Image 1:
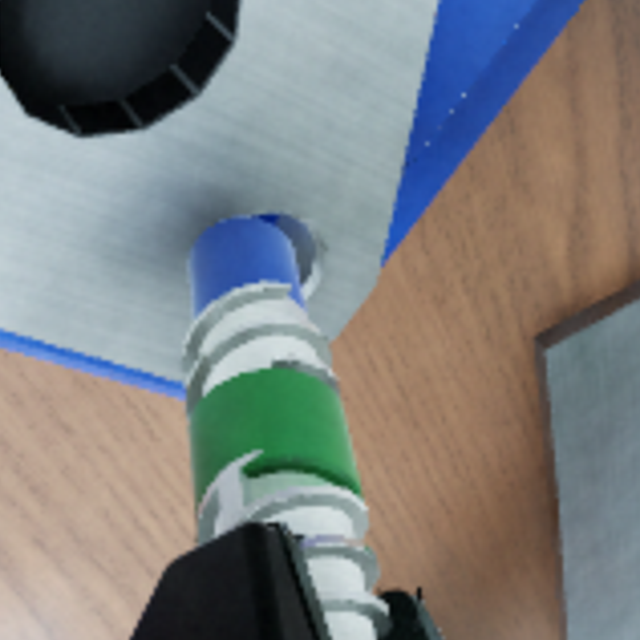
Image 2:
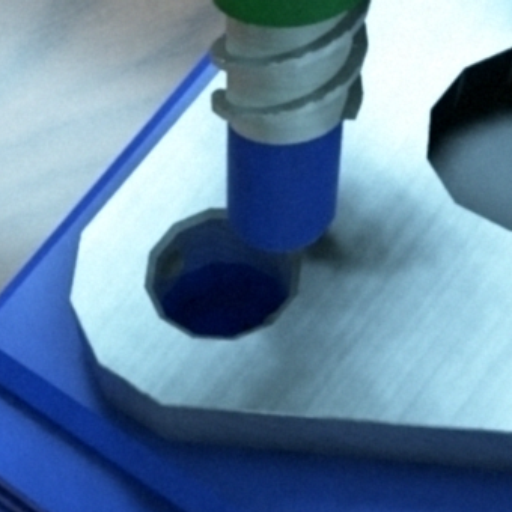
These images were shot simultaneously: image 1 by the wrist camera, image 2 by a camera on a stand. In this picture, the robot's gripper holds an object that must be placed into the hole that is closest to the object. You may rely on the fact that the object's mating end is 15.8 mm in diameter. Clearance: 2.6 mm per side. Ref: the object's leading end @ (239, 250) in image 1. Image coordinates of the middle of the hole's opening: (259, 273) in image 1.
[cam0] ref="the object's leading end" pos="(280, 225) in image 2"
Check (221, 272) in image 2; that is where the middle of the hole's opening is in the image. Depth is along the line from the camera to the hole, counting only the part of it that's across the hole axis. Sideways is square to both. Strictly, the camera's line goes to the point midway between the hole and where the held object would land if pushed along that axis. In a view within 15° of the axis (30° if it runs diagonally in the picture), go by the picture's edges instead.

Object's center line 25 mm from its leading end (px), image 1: (255, 356)
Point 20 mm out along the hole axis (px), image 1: (315, 348)
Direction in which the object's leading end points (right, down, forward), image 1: [-0.11, -0.72, 0.69]
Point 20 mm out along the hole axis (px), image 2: (219, 200)
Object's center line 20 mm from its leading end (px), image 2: (285, 112)
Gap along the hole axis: 4.1 mm
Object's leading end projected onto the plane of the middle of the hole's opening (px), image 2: (279, 239)
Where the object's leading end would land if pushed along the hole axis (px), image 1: (228, 236)
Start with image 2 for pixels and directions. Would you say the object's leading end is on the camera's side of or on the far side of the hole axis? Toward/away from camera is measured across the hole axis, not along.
Far side
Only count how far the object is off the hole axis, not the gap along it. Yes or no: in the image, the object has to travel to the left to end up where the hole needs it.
Yes
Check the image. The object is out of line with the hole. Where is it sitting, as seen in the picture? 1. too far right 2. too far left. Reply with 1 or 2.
1
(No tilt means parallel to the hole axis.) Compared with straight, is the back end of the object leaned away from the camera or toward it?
Away from the camera
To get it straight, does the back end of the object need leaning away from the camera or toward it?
Toward the camera
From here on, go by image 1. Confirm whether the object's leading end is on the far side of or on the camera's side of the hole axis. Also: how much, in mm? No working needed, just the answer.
10.1 mm to the camera's side
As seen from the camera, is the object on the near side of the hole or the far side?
near
